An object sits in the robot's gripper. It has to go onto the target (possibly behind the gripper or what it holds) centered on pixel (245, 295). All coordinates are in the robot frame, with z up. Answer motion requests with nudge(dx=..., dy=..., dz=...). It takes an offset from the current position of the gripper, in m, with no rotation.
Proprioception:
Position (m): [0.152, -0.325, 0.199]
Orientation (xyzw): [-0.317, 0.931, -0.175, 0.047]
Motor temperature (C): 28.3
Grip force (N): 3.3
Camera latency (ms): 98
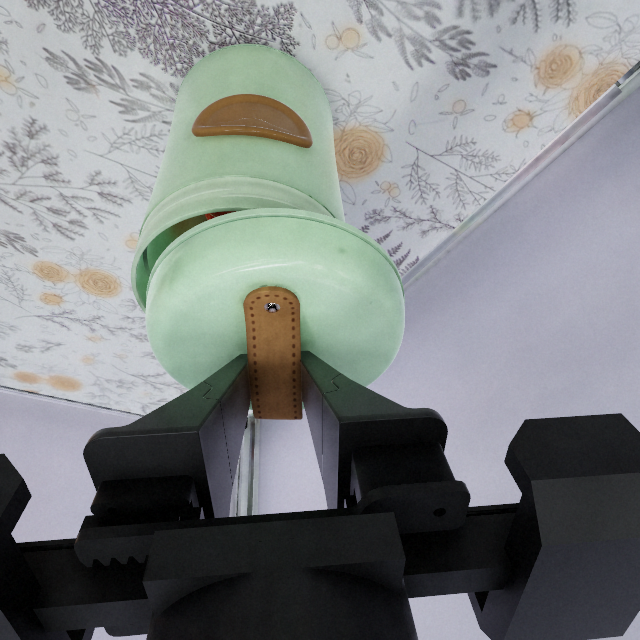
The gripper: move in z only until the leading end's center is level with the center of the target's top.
nudge(dx=0.000, dy=0.000, dz=-0.015)
